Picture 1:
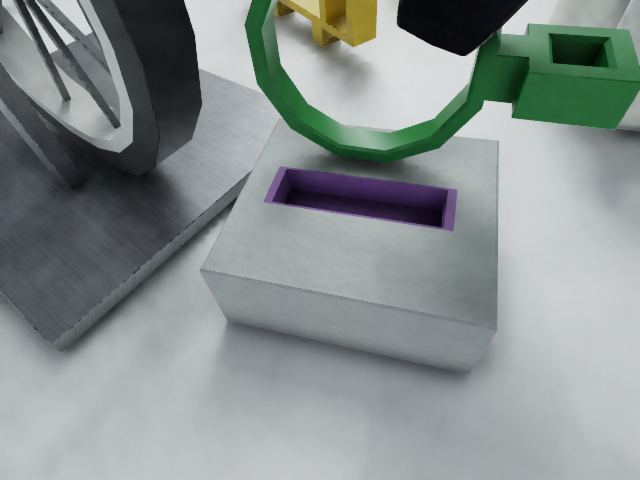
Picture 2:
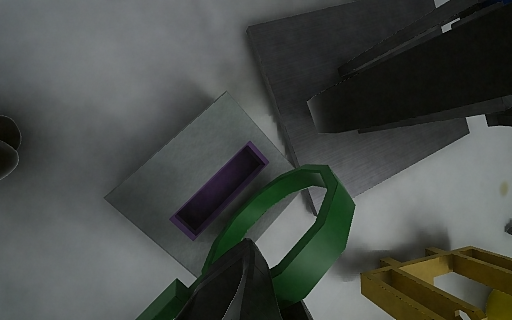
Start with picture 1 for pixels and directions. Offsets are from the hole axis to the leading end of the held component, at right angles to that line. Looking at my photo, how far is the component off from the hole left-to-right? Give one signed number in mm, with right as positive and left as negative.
+1.9 mm

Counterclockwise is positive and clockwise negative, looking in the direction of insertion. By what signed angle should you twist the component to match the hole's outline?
+2°

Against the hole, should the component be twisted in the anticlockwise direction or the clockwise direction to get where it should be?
anticlockwise

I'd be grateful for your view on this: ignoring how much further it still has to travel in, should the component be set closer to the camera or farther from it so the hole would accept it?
closer

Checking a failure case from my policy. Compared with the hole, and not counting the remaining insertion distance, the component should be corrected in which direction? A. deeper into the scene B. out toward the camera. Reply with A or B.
B

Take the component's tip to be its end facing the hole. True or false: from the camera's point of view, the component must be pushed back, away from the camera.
False
